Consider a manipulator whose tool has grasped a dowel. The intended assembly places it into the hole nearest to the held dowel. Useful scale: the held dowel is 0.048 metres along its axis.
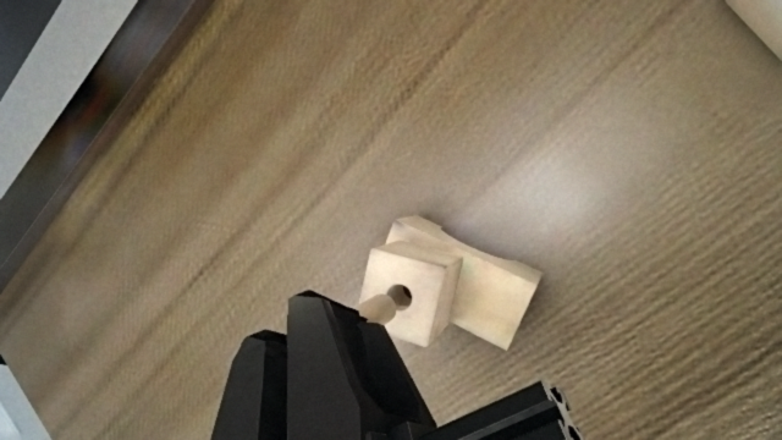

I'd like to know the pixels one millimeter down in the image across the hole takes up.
2.7

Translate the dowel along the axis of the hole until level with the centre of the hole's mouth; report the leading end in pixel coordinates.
(405, 294)

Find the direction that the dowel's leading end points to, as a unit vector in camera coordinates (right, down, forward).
[0.36, -0.07, 0.93]

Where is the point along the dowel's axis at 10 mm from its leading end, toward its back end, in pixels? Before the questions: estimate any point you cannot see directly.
(370, 315)

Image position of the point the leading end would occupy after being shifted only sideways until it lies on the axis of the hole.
(376, 311)

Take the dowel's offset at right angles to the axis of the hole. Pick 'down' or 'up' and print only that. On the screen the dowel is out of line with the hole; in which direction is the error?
up

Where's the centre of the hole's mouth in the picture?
(398, 297)

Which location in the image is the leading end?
(383, 307)

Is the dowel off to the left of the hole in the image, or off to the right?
It's off to the right.

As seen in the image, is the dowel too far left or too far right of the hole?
Too far right

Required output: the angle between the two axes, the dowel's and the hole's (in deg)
0.4°
